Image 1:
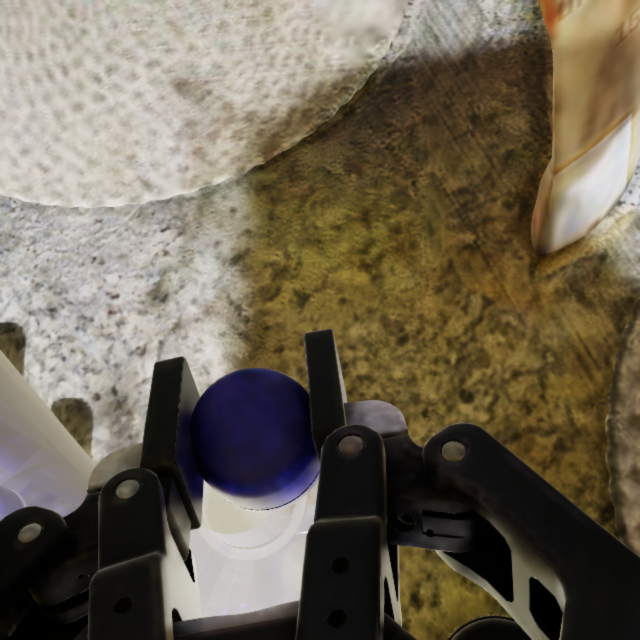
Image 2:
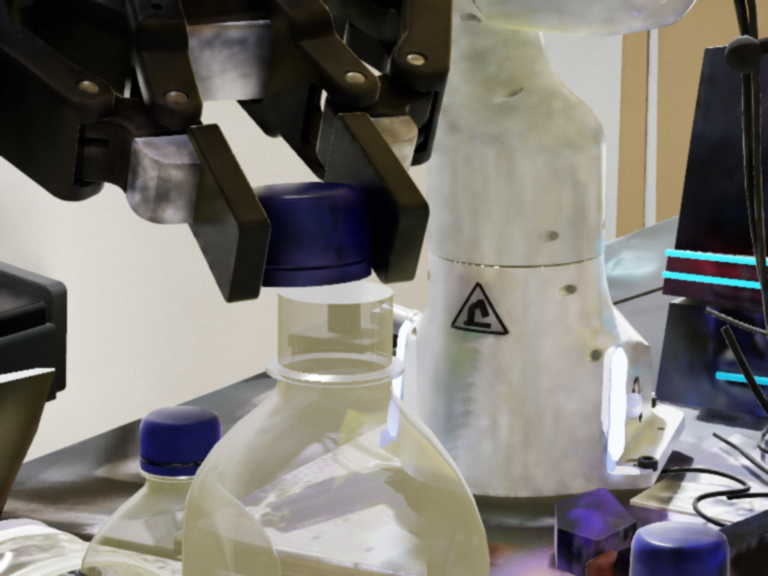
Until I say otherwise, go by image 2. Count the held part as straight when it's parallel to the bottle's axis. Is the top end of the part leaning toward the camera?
No

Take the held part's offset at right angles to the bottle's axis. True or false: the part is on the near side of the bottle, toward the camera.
True

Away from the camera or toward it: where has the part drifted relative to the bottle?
Toward it

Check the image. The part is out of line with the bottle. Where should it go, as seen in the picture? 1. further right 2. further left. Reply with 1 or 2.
1

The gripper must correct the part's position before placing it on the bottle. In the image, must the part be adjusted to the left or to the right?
To the right

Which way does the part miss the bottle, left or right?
left

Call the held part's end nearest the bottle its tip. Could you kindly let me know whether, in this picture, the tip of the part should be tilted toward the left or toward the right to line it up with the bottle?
The tip should be tilted toward the left.

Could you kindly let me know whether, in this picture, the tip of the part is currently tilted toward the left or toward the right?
The tip is tilted toward the right.

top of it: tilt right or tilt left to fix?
right
